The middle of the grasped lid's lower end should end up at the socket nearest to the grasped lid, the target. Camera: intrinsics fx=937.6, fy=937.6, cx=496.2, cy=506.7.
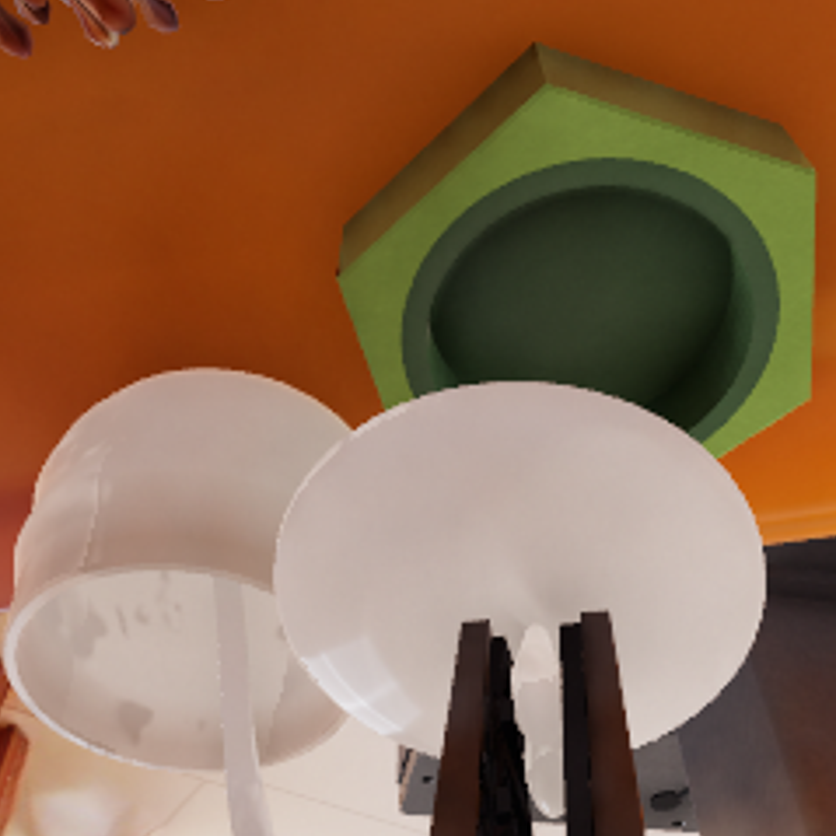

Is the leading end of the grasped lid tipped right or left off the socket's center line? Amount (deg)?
right, 4°
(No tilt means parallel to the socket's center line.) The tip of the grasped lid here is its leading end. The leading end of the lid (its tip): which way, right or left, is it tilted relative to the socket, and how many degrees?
Right, 4°
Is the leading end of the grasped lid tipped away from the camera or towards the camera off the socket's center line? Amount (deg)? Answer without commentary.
away, 9°
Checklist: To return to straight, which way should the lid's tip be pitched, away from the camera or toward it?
The tip should be pitched 9° toward the camera.
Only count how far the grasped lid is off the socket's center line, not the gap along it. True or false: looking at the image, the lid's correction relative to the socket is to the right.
True
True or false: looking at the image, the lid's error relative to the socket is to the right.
False
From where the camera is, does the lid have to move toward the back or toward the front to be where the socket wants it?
back
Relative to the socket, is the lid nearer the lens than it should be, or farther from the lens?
Nearer
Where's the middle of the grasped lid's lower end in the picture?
[517, 594]
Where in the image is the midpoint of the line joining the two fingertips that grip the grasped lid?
[542, 668]
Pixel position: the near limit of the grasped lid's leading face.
[471, 380]
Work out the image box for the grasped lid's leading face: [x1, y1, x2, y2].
[276, 378, 762, 753]
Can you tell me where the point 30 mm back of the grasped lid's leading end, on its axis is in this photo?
[515, 742]
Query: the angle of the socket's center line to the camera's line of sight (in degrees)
34°
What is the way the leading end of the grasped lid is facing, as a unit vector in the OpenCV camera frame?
[0.03, -0.57, 0.82]
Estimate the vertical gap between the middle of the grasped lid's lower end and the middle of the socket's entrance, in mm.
85.9 mm
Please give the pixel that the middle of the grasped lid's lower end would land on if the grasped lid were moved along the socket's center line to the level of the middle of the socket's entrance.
[488, 308]
